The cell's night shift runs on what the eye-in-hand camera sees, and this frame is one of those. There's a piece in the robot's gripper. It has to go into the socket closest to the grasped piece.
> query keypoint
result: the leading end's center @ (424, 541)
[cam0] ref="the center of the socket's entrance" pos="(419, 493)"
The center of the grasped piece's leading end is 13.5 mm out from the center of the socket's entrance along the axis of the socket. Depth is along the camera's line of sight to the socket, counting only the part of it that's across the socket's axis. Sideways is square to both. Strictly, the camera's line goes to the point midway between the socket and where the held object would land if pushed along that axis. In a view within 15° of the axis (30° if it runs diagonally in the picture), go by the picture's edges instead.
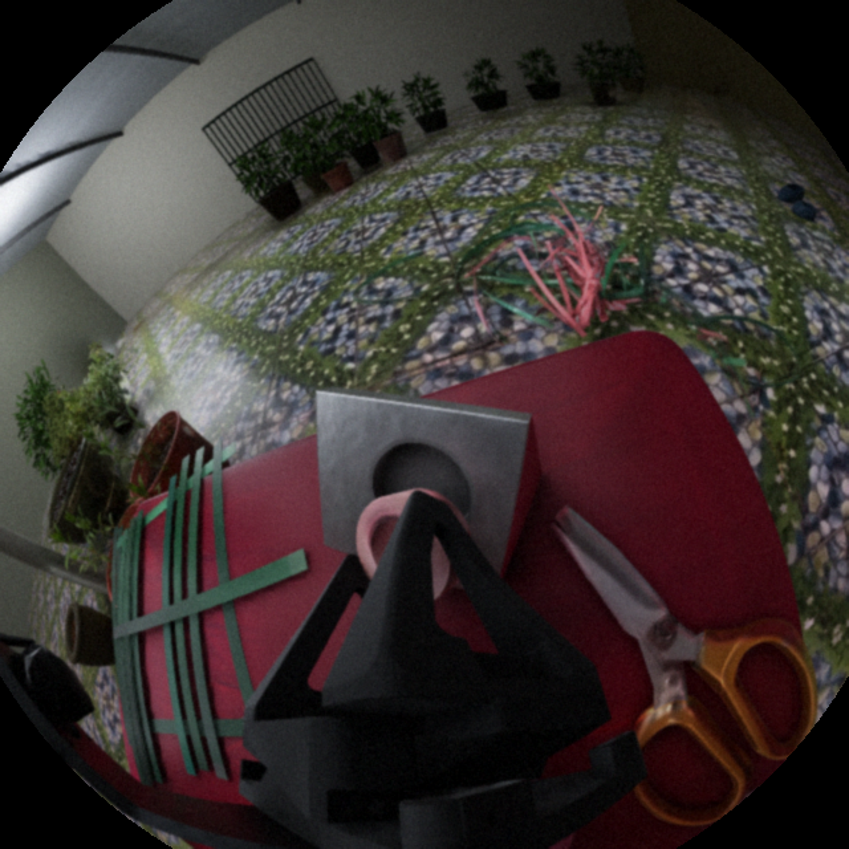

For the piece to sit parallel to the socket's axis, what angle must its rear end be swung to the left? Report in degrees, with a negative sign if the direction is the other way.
-19
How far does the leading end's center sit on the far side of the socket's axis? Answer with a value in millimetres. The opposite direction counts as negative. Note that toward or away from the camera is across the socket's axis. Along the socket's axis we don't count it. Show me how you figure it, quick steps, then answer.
Leading end at (424, 541), socket at (419, 493)
Gap along the axis ≈ 13.5 mm
Pushed straight in, it lands at (435, 525)
Its miss has a component of 15.6 px further from the camera
Scale that way ≈ 1.86 px/mm
Offset = 15.6 / 1.86 = 8.4 mm
=> +8.4
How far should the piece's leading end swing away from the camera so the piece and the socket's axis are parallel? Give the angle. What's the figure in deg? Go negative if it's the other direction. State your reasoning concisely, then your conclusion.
Leading end at (424, 541)
10 mm back along its center line: (410, 547)
If it were straight, that would be at (415, 554)
The difference has a component of 1.2 px nearer to the camera
At about 1.89 px/mm, that's 1.2 / 1.89 = 0.6 mm
Its rear end leans asin(0.6 / 10) = 3° that way, so its leading end points further from the camera
=> -3
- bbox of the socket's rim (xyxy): [372, 442, 470, 538]
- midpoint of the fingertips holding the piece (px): (391, 532)
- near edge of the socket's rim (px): (446, 454)
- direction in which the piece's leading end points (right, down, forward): [0.56, 0.01, 0.83]
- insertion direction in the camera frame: [0.35, -0.24, 0.90]
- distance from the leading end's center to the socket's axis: 16.6 mm
